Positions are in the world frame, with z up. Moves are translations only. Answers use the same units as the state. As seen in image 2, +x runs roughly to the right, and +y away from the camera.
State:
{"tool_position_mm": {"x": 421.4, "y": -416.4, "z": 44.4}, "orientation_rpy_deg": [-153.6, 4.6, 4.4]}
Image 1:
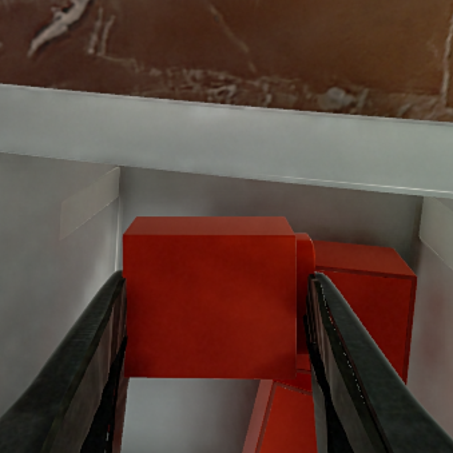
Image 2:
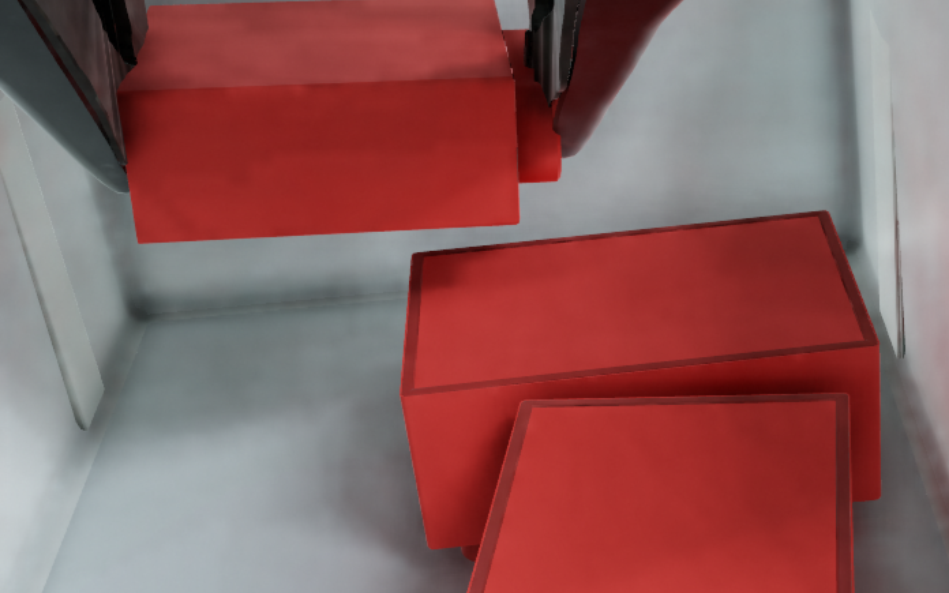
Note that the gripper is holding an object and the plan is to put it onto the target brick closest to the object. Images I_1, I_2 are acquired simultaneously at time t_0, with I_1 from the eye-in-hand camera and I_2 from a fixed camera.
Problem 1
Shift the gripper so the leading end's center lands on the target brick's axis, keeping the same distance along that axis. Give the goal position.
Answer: {"x": 452.1, "y": -430.8, "z": 44.4}
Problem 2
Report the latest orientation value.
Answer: [-153.6, 4.6, 4.4]
